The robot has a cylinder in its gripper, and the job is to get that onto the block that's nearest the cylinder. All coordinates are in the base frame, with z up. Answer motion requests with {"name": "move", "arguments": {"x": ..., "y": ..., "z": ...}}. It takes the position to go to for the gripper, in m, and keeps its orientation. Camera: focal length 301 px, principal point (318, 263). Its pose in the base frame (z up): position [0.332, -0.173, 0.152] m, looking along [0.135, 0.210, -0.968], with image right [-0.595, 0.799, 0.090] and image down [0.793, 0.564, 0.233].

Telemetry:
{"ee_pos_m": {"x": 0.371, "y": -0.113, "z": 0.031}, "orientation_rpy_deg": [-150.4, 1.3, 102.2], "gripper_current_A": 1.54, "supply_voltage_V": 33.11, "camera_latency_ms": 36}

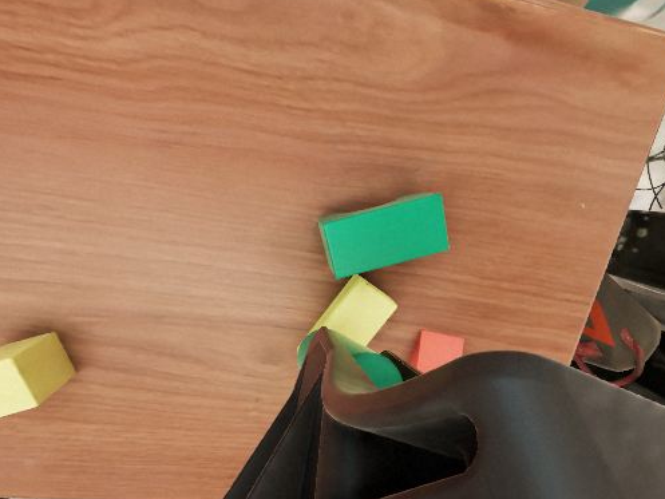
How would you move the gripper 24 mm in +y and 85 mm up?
{"name": "move", "arguments": {"x": 0.371, "y": -0.089, "z": 0.116}}
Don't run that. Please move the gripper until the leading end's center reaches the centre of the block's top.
{"name": "move", "arguments": {"x": 0.356, "y": -0.106, "z": 0.022}}
